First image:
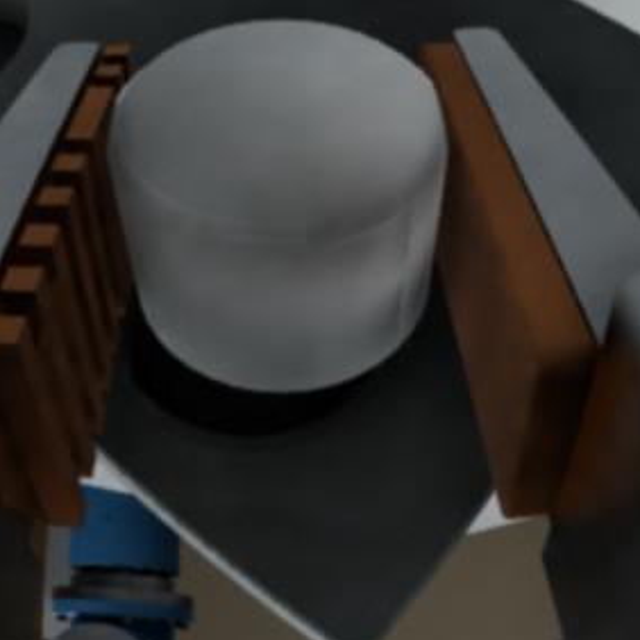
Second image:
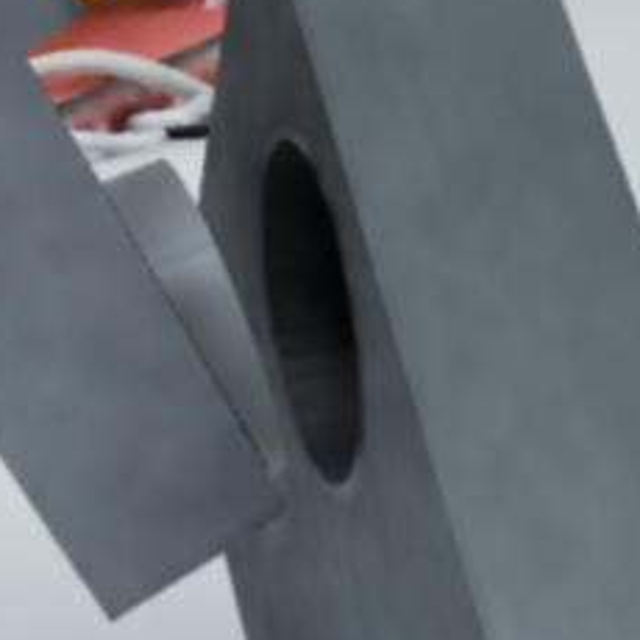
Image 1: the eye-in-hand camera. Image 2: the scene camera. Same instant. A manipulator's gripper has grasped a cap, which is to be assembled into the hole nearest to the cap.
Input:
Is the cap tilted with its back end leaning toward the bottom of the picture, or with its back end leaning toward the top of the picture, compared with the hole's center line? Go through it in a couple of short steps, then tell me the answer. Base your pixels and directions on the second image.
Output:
Leading end at (221, 316)
10 mm back along its center line: (102, 362)
If it were straight, that would be at (95, 336)
The difference has a component of 27.0 px toward the bottom of the picture
At about 12.96 px/mm, that's 27.0 / 12.96 = 2.1 mm
Its back end leans asin(2.1 / 10) = 12° that way, so its leading end points toward the top of the picture
=> Down

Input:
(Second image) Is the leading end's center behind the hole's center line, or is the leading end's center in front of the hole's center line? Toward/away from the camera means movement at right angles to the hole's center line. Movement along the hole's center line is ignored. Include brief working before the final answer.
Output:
The second image: leading end at (221, 316), hole at (308, 314)
The first image: leading end at (283, 269), hole at (249, 301)
Let g be the gap along the axis, d the offset away from the second image's camera, and s the offset downward in the second image
s ≈ -0.9 mm
In the second image it looks 6.7 mm out along the axis: 0.97 g + 0.23 d = 6.7
In the first image it looks 3.3 mm across the axis (right is positive): 0.96 d - 0.26 s = 3.3
Solving: g = 6.1 mm, d = 3.2 mm
=> Behind

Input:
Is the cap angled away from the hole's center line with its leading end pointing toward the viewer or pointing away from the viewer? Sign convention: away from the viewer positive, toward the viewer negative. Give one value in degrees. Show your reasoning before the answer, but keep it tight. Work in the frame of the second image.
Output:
If it were straight, the cap would be seen about 79° from end-on
It's seen about 83° from end-on
Its back end leans 83 - 79 = 4° away from the viewer, so its leading end points toward the viewer
=> -4
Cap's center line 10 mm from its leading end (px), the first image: (279, 189)
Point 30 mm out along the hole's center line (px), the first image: (230, 103)
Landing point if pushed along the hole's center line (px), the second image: (297, 303)
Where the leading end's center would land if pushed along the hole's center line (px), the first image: (283, 298)

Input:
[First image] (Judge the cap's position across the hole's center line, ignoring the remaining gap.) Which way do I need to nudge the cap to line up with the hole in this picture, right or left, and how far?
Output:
Left, 3.3 mm

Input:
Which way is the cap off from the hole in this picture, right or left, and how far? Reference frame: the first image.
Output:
Right, 3.3 mm
